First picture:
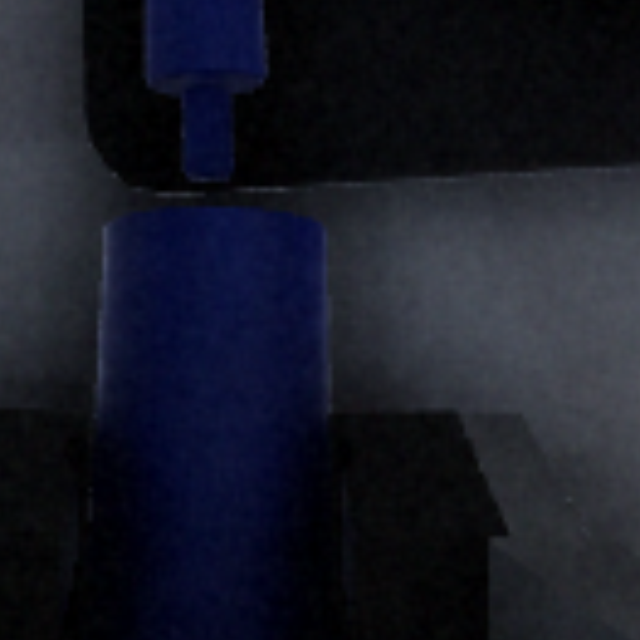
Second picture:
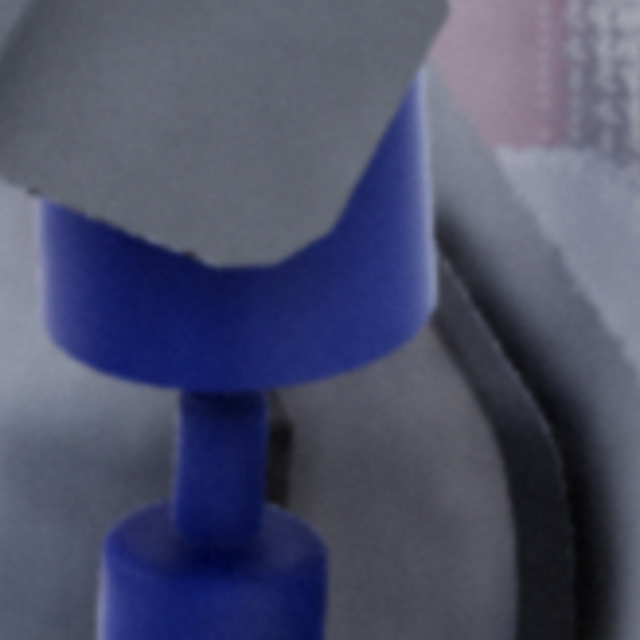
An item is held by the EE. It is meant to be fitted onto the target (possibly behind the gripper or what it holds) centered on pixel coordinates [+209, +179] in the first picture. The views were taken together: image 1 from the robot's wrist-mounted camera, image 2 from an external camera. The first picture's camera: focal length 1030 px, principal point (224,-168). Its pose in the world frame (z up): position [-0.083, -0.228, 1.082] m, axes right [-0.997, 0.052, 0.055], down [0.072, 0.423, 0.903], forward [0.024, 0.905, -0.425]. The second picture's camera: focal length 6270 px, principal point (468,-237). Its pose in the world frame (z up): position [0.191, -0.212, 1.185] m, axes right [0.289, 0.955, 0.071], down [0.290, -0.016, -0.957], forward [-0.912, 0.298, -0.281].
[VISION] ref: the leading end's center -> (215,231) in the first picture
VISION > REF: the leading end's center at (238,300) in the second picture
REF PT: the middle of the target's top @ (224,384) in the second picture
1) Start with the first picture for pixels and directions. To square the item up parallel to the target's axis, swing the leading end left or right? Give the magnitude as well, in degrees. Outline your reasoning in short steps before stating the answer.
Leading end at (215,231)
20 mm back along its center line: (211,513)
If it were straight, that would be at (228,509)
The difference has a component of 17.3 px left
At about 13.12 px/mm, that's 17.3 / 13.12 = 1.3 mm
Its rear end leans asin(1.3 / 20) = 4° that way, so its leading end points right
So: left, 4°

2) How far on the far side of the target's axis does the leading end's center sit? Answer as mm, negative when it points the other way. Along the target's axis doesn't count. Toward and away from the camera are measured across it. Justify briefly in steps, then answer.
The first picture: leading end at (215,231), target at (209,179)
The second picture: leading end at (238,300), target at (224,384)
Let g be the gap along the axis, d the offset away from the first picture's camera, and s the offset to the right in the first picture
s ≈ 0.3 mm
In the first picture it looks 4.2 mm out along the axis: 0.99 g + 0.12 d = 4.2
In the second picture it looks 0.4 mm across the axis (right is positive): 0.98 d - 0.22 s = 0.4
Solving: g = 4.2 mm, d = 0.5 mm
So: 0.5

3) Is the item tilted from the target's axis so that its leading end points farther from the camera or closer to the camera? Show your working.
If it were straight, the item would be seen about 86° from end-on
It's seen about 79° from end-on
Its rear end leans 86 - 79 = 7° closer to the camera, so its leading end points farther from the camera
So: farther

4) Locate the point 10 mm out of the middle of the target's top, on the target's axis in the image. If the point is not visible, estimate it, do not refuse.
(215,306)

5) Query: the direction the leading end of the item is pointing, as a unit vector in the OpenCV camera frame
[0.01, -0.85, 0.53]

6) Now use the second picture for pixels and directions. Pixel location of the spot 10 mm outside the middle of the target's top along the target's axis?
(237,189)

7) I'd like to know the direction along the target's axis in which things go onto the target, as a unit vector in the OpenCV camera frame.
[-0.07, 0.96, 0.28]

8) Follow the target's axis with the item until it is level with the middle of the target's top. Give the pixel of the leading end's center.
(233,381)

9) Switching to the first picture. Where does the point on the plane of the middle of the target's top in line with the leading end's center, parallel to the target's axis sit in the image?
(213,180)
